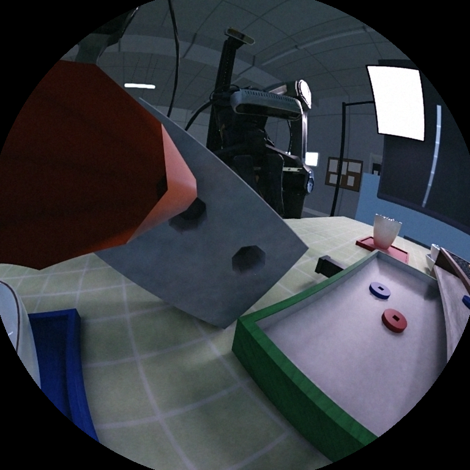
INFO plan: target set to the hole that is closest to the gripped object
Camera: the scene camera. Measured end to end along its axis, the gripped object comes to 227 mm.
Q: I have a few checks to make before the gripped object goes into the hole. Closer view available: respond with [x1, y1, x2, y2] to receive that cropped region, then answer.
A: [130, 120, 280, 270]
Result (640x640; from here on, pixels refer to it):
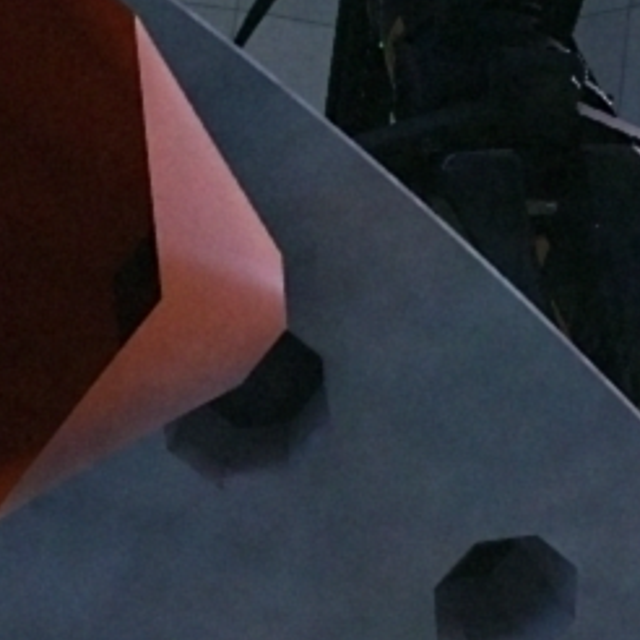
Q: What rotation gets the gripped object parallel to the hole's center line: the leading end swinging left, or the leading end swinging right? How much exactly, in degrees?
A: 2 degrees left
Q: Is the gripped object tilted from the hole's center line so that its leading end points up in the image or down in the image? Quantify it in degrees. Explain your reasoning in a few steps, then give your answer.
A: Leading end at (198, 301)
30 mm back along its center line: (94, 274)
If it were straight, that would be at (121, 356)
The difference has a component of 83.7 px up in the image
At about 19.32 px/mm, that's 83.7 / 19.32 = 4.3 mm
Its back end leans asin(4.3 / 30) = 8° that way, so its leading end points down in the image
Answer: 8 degrees down
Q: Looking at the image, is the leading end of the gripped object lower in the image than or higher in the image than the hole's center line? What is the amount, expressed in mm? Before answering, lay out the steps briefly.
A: Leading end at (198, 301), hole at (244, 405)
Gap along the axis ≈ 9.4 mm
Pushed straight in, it lands at (210, 292)
Its miss has a component of 114.9 px up in the image
Scale that way ≈ 9.39 px/mm
Offset = 114.9 / 9.39 = 12.2 mm
Answer: 12.2 mm higher
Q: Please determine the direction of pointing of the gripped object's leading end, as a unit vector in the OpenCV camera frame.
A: [-0.16, -0.21, 0.97]
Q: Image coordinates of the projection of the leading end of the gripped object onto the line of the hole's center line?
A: (237, 428)
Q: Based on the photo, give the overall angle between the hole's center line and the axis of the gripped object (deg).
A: 9
